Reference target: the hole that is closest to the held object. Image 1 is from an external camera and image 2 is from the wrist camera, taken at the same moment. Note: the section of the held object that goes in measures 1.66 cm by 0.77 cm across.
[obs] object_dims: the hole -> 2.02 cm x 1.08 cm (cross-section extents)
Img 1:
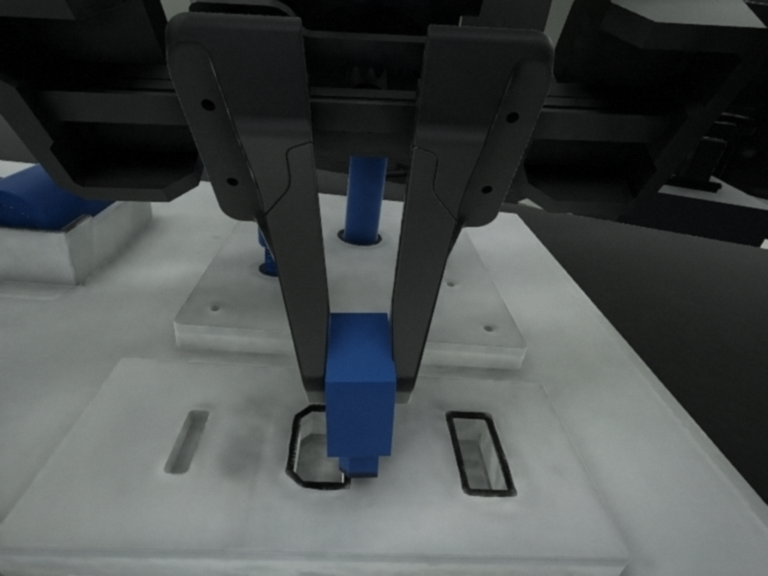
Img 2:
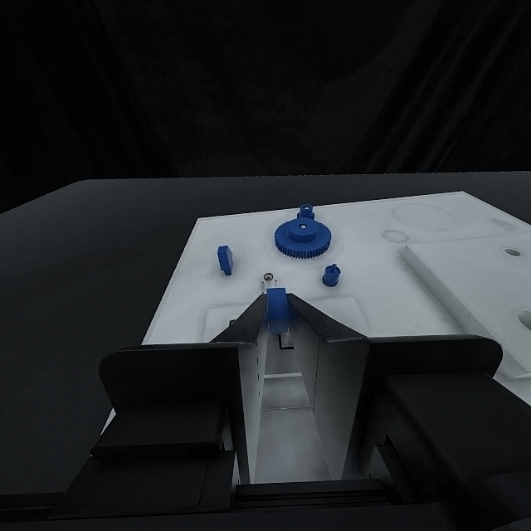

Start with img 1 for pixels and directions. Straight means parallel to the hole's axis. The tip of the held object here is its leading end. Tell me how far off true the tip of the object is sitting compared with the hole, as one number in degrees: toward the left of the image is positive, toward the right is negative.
-5°

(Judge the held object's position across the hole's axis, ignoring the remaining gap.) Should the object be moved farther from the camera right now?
Yes

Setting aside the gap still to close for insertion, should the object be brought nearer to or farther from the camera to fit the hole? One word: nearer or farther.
farther

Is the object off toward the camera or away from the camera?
toward the camera

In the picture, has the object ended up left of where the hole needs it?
No

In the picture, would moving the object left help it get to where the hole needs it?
Yes
